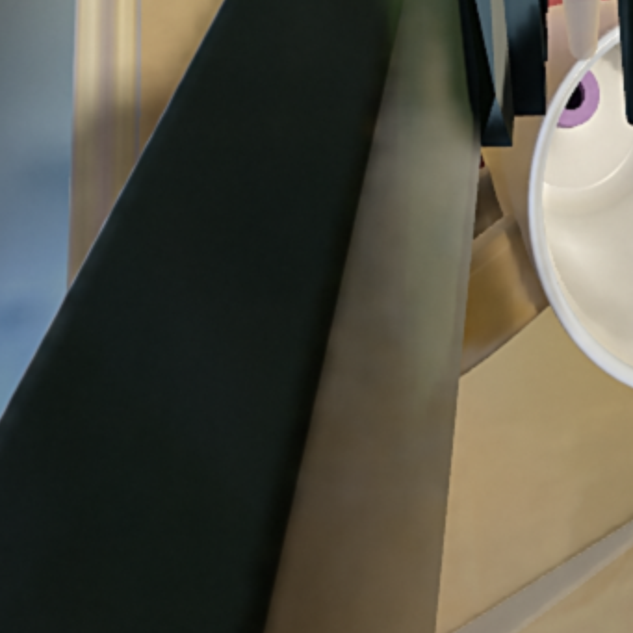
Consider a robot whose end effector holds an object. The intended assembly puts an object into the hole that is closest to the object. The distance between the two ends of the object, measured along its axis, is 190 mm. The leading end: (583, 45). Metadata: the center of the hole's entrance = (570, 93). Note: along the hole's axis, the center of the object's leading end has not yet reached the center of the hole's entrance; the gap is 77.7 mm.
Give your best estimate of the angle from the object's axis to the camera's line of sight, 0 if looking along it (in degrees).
7.4

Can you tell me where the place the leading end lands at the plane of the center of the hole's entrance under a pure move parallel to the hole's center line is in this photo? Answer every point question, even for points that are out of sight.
(568, 70)

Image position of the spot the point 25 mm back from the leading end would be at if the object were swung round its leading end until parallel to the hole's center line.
(590, 33)

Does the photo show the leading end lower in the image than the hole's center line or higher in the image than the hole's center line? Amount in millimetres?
7.3 mm higher

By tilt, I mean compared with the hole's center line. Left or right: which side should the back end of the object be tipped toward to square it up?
Right

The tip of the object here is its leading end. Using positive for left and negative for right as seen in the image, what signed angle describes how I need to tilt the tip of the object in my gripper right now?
3.9°

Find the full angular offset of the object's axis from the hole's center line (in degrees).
4.3
